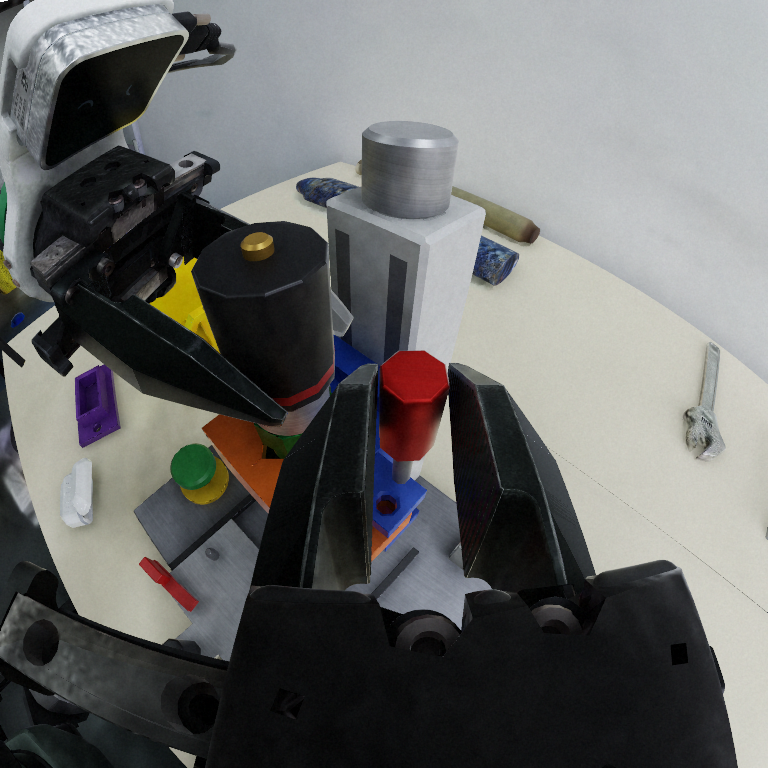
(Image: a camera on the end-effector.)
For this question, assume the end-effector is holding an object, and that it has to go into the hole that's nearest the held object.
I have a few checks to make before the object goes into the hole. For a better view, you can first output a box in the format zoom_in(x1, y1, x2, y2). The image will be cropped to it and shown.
zoom_in(350, 450, 450, 550)
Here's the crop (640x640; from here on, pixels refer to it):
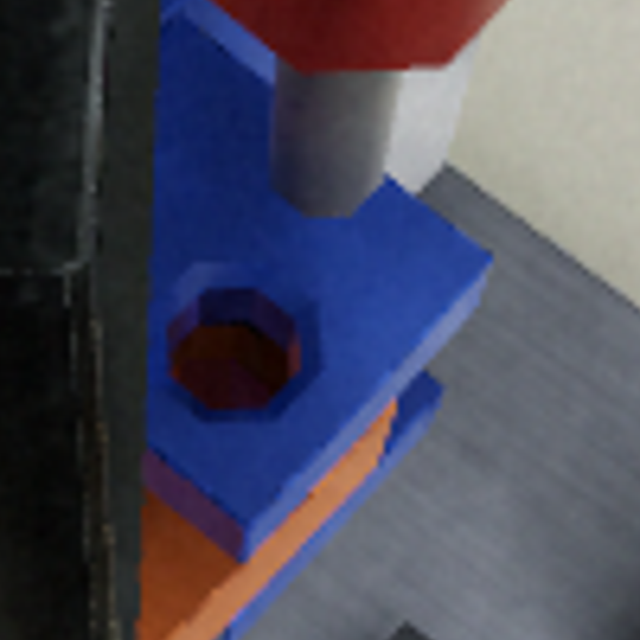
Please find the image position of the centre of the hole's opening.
(234, 341)
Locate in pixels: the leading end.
(319, 198)
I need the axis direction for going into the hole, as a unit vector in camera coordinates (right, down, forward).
[-0.04, 0.62, 0.78]
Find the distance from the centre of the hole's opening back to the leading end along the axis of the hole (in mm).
4.5 mm
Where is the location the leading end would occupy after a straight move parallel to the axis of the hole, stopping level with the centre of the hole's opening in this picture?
(313, 229)
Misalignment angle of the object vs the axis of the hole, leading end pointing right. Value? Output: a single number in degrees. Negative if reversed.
1
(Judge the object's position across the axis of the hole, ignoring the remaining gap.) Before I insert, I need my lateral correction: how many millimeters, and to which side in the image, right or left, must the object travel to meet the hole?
3.4 mm, left
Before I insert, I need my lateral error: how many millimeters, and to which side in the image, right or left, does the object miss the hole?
3.4 mm, right
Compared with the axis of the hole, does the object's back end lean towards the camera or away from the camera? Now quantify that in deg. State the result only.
towards, 3°
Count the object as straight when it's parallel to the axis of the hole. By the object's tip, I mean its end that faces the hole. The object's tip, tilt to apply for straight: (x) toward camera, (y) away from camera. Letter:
x
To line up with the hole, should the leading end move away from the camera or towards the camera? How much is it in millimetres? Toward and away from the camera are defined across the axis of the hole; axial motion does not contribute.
towards, 7.7 mm
